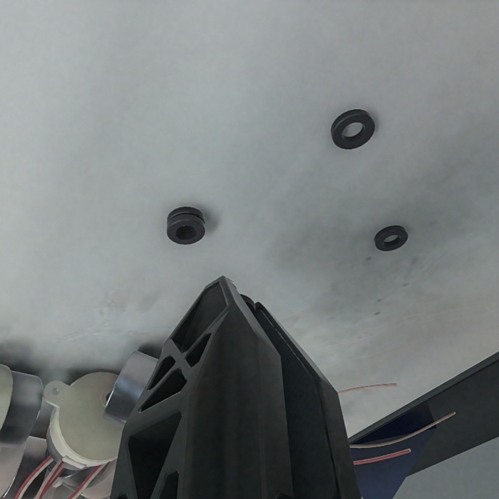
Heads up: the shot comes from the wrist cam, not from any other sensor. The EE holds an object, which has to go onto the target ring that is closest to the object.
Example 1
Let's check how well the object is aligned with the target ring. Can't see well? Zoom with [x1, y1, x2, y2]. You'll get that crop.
[110, 160, 290, 340]
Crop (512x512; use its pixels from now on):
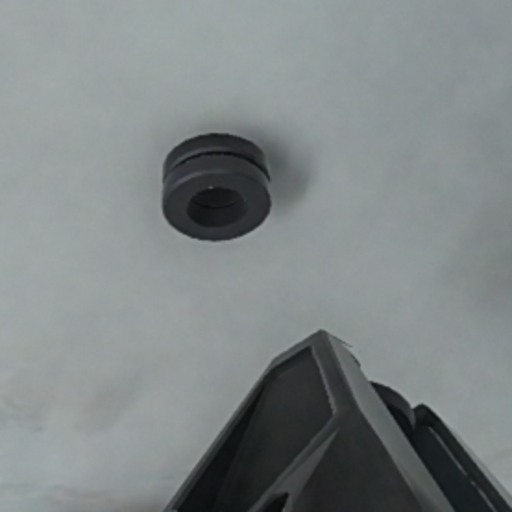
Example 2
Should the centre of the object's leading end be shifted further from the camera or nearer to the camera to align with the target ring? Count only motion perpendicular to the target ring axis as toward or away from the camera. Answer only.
Nearer
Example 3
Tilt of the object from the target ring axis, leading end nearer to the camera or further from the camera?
Further
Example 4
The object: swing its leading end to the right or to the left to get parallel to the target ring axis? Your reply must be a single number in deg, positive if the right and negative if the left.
-11
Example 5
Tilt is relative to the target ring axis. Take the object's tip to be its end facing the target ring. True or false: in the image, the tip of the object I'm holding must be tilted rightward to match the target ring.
False
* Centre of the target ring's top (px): (217,208)
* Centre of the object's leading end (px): (360,414)
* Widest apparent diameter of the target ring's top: 110 px
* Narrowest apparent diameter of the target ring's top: 72 px
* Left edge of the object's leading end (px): (306,412)
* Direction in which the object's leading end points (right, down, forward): [0.06, -0.68, 0.73]
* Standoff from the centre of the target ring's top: 15.6 mm
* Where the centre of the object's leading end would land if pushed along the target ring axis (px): (341,273)
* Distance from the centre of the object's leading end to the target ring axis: 15.2 mm
